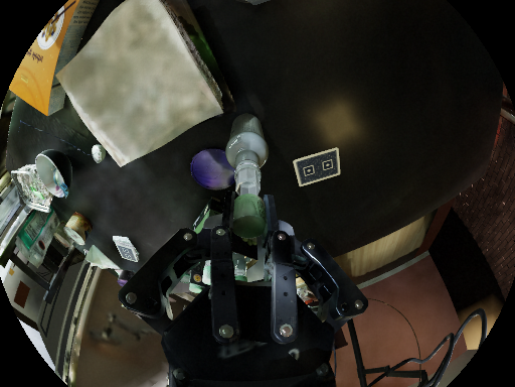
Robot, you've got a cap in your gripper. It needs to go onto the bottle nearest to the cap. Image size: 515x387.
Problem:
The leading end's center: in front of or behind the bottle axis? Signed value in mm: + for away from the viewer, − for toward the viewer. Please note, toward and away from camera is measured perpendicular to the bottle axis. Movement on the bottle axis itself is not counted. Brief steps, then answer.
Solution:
Leading end at (248, 205), bottle at (248, 190)
Gap along the axis ≈ 15.3 mm
Pushed straight on, it lands at (248, 193)
Its miss has a component of 3.5 px away from the viewer
Scale that way ≈ 0.93 px/mm
Offset = 3.5 / 0.93 = 3.8 mm
Final answer: 3.8
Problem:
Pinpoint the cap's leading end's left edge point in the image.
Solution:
(232, 206)
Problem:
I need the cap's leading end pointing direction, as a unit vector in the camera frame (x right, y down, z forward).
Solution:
[-0.05, -0.63, 0.78]
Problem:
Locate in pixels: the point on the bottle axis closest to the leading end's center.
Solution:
(248, 202)
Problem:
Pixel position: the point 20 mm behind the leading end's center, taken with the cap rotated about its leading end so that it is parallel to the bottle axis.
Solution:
(249, 225)
